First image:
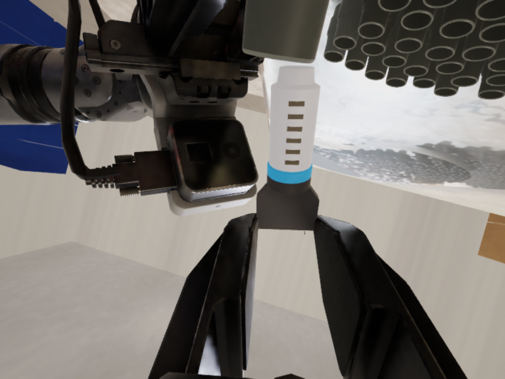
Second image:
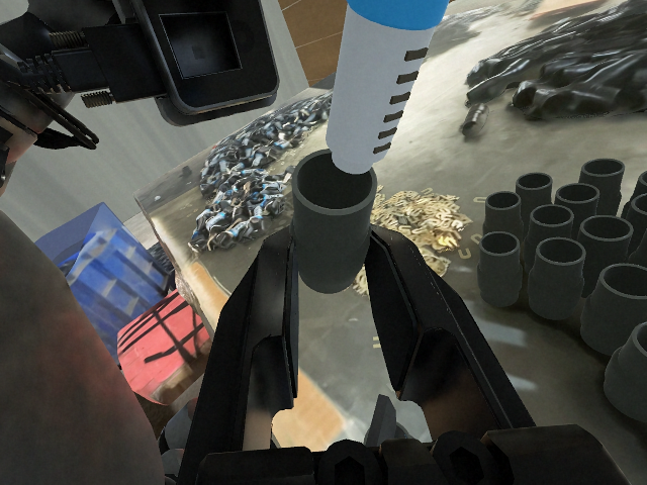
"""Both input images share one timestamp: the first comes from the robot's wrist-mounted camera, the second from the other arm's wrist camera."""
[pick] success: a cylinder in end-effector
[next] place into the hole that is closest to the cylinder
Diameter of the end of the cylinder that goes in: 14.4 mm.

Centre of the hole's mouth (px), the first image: [277, 57]
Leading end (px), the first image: [296, 67]
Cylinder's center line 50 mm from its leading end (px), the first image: [286, 210]
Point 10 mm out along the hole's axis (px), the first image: [272, 93]
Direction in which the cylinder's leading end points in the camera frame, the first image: [-0.01, -0.86, -0.51]
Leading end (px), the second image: [352, 159]
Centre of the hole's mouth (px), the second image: [334, 177]
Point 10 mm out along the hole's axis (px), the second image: [337, 144]
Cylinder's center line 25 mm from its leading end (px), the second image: [383, 45]
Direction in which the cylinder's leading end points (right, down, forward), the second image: [-0.14, 0.56, 0.82]
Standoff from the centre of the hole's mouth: 1.8 mm
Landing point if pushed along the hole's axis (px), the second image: [351, 165]
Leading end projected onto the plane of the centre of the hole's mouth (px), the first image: [298, 60]
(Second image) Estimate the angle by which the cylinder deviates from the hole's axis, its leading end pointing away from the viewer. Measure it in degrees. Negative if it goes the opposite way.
-5
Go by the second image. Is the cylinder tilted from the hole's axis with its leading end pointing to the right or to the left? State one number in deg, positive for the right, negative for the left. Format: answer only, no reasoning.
-6
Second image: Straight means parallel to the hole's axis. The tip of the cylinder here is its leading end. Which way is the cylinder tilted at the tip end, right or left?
Left
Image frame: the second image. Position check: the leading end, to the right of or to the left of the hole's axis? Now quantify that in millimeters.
Right, 3.7 mm
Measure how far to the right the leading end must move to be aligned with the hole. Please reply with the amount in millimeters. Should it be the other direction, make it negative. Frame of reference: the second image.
-3.7
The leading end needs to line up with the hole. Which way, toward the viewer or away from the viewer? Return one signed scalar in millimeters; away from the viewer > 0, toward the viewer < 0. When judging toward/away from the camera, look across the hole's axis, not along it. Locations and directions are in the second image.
-4.6
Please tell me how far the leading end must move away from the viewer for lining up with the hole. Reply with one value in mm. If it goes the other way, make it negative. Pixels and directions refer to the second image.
-4.6
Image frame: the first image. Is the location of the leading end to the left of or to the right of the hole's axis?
Right
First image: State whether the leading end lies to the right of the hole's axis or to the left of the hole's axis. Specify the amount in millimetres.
Right, 5.9 mm
